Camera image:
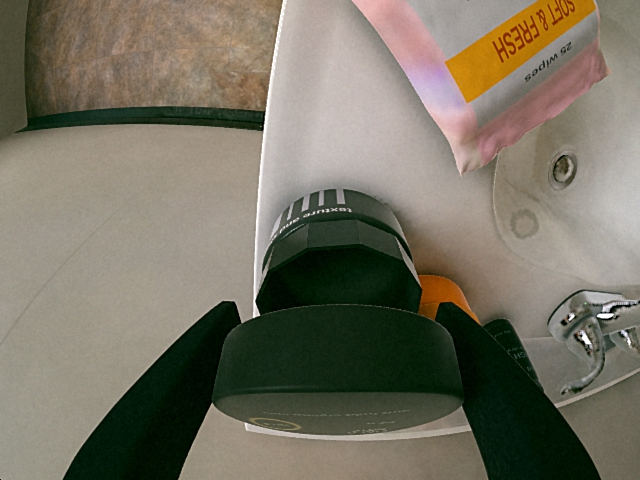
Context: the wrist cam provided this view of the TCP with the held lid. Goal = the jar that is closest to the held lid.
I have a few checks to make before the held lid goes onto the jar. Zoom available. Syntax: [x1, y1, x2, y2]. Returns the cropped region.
[180, 140, 490, 450]
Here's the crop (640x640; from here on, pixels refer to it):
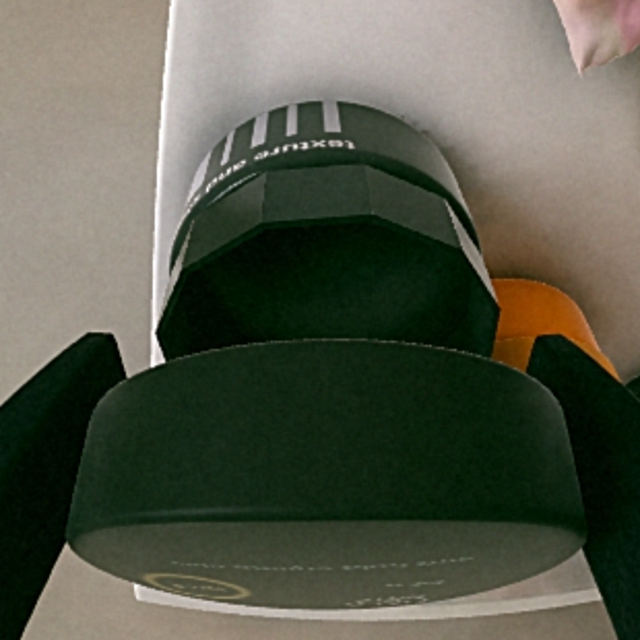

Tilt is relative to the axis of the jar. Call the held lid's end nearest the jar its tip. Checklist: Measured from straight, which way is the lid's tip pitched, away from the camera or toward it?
The tip is pitched 9° toward the camera.

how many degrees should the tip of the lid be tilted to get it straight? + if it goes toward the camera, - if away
-9°

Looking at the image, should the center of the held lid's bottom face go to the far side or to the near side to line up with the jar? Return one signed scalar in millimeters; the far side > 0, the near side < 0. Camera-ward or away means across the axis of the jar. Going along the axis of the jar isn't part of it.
3.2

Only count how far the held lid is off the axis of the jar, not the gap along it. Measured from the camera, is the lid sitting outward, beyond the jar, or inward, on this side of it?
Inward

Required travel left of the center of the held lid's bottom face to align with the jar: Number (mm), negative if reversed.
-0.9

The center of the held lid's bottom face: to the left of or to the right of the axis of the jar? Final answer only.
Left

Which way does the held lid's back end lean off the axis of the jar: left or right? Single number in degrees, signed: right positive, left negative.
-1

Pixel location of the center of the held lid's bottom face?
[327, 462]

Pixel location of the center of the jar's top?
[329, 356]

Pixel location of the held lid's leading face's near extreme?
[320, 333]

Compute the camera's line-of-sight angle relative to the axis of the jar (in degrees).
49

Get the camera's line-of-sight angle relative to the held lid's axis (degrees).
69

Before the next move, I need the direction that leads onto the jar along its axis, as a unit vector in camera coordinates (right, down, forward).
[0.02, -0.56, 0.83]

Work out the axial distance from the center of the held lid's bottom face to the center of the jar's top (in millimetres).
25.3

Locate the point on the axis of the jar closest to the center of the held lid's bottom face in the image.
[332, 472]

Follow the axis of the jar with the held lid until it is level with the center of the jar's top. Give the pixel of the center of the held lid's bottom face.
[324, 345]
